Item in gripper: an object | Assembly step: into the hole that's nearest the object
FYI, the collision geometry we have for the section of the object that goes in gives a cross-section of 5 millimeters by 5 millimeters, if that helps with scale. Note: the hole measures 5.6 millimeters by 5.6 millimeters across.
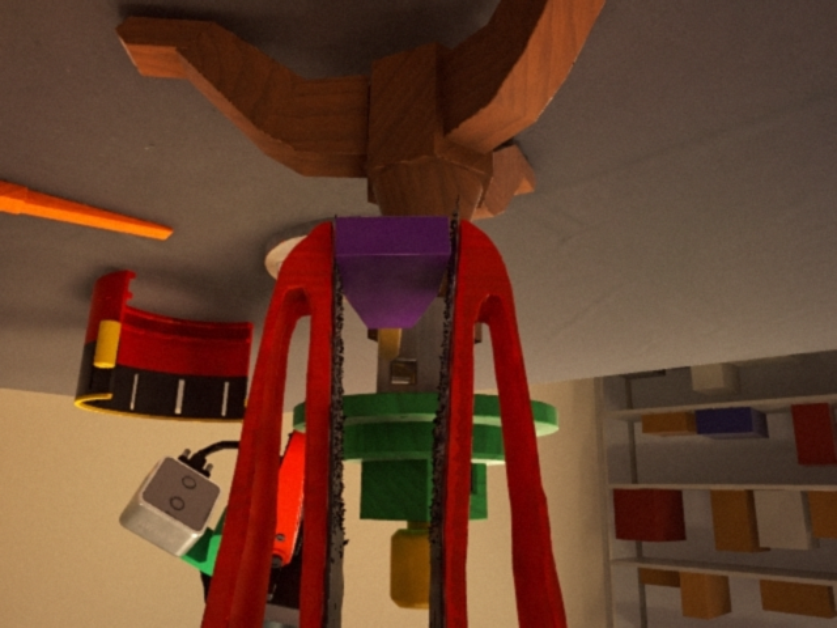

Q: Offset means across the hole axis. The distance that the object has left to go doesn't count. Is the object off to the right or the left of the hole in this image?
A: The left
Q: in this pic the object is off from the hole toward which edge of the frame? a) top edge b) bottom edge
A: a
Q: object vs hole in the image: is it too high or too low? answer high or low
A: high
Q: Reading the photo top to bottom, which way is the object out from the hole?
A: Toward the top
